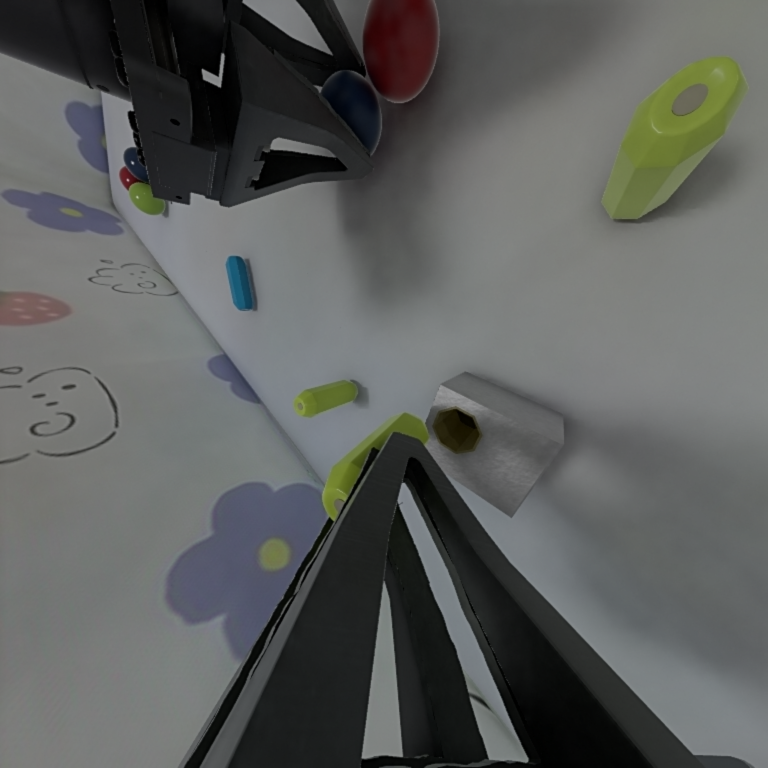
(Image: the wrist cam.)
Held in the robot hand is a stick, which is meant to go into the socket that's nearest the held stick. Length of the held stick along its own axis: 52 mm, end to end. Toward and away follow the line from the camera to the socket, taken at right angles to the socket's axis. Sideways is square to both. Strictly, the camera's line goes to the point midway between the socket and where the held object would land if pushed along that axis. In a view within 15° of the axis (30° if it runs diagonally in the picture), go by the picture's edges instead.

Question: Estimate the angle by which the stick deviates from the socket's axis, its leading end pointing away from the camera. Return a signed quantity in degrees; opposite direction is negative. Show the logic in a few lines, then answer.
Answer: If it were straight, the stick would be seen about 36° from end-on
It's seen about 35° from end-on
Its tail end leans 36 - 35 = 1° toward the camera, so its leading end points away from the camera
So: +1
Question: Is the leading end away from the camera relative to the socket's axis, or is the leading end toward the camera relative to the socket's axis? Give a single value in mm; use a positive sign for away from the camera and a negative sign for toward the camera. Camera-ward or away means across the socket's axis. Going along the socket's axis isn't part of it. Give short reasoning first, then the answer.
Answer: Leading end at (412, 427), socket at (455, 430)
Gap along the axis ≈ 15.5 mm
Pushed straight in, it lands at (427, 416)
Its miss has a component of 12.0 px away from the camera
Scale that way ≈ 1.78 px/mm
Offset = 12.0 / 1.78 = 6.7 mm
So: +6.7
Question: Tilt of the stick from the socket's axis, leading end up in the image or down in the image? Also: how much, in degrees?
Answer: Up, 8°
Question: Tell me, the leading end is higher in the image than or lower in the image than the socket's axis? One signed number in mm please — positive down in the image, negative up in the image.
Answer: -13.5
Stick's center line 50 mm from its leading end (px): (344, 503)
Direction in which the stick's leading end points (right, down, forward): [0.48, -0.28, 0.83]
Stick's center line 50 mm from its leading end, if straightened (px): (328, 485)
